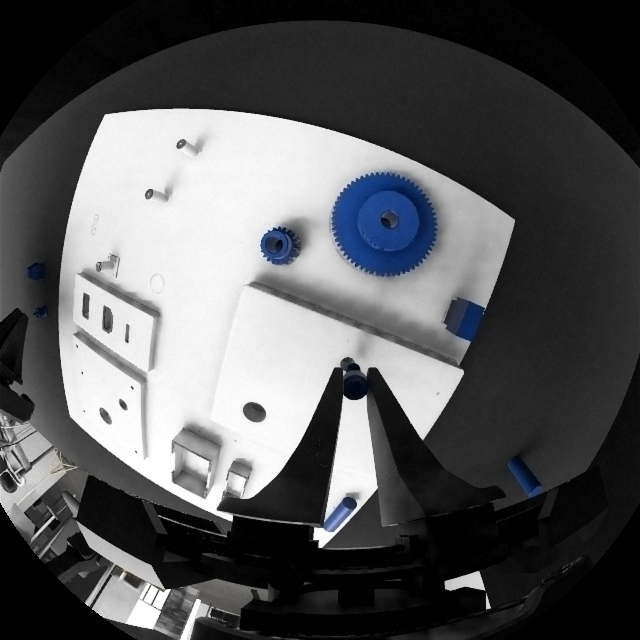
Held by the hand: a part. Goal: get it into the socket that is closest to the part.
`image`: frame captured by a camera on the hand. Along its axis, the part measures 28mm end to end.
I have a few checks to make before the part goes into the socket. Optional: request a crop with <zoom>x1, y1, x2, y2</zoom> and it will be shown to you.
<zoom>320, 330, 420, 430</zoom>
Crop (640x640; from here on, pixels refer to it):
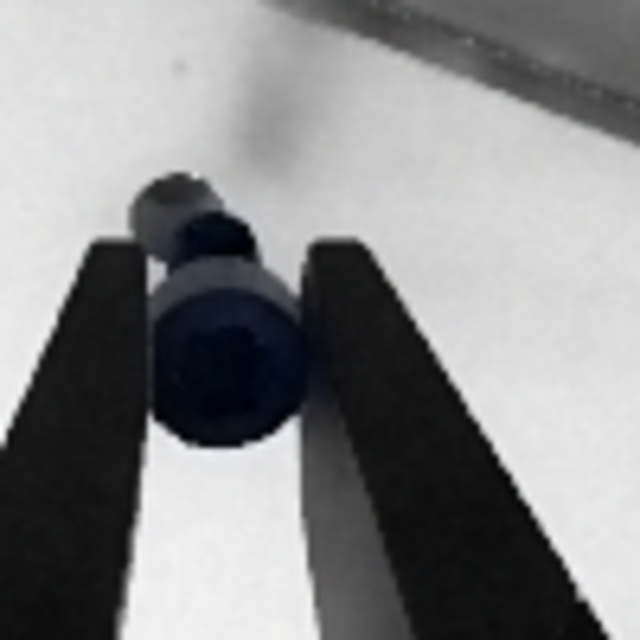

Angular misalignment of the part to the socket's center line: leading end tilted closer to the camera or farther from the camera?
Farther

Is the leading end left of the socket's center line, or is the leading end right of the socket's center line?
Right

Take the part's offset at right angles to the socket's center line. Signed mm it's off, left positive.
-2.7 mm

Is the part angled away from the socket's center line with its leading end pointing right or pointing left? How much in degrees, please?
0°

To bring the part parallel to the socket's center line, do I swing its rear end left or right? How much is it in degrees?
0°
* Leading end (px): [212, 252]
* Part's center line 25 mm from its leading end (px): [222, 355]
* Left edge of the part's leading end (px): [165, 257]
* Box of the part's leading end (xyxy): [166, 208, 257, 295]
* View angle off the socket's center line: 23°
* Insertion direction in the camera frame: [0.07, -0.22, 0.97]
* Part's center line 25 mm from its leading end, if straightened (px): [227, 386]
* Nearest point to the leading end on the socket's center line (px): [181, 253]
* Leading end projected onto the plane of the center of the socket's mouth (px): [208, 219]
